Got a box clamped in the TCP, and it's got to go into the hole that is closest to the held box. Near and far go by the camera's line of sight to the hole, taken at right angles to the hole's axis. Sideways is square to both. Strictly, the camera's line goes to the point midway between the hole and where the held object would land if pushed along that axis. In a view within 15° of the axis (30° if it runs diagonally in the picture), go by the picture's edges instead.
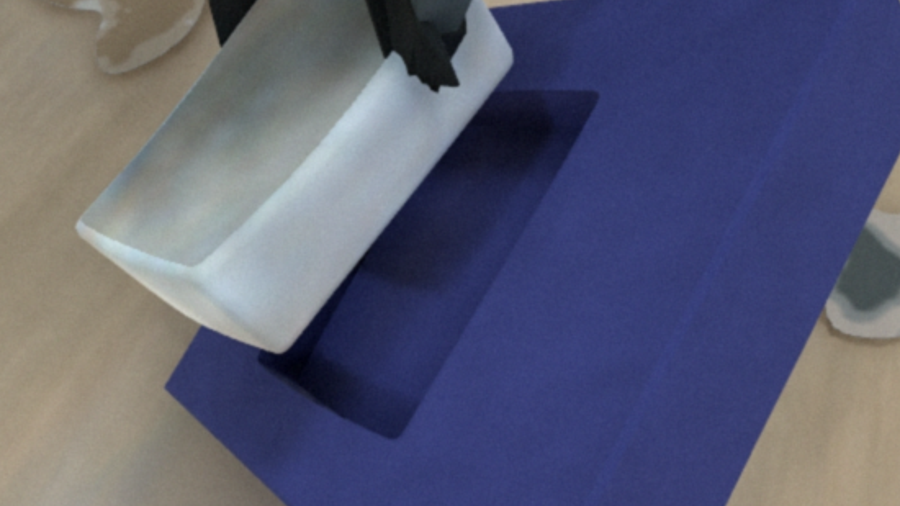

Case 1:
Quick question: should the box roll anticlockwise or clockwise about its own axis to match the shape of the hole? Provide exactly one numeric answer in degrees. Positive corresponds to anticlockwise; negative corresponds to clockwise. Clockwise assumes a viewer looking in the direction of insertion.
-1
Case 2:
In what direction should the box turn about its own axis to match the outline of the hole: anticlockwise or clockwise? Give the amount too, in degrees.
Clockwise, 1°
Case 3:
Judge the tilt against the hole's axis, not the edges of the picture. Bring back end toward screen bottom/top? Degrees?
Toward screen bottom, 9°
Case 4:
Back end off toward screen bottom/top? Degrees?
Toward screen top, 9°
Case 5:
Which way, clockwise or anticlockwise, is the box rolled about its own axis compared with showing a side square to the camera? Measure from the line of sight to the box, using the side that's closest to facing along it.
Anticlockwise
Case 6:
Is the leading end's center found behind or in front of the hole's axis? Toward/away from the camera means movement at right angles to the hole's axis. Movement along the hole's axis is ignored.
Behind
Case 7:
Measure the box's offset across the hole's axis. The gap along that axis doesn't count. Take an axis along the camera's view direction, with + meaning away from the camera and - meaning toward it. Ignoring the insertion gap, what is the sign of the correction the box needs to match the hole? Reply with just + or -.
-
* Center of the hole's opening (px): (406, 242)
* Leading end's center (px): (326, 191)
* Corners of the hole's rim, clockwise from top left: (412, 89), (604, 90), (397, 460), (251, 361)
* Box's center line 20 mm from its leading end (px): (248, 110)
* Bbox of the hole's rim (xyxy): [251, 89, 604, 460]
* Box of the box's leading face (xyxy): [162, 59, 522, 373]
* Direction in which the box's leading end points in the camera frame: [0.58, 0.60, 0.55]
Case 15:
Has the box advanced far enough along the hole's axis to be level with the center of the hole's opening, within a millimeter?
No
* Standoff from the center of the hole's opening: 15.1 mm
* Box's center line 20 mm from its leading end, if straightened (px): (236, 125)
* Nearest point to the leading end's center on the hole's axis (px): (346, 197)
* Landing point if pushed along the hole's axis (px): (384, 234)
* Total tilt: 9°
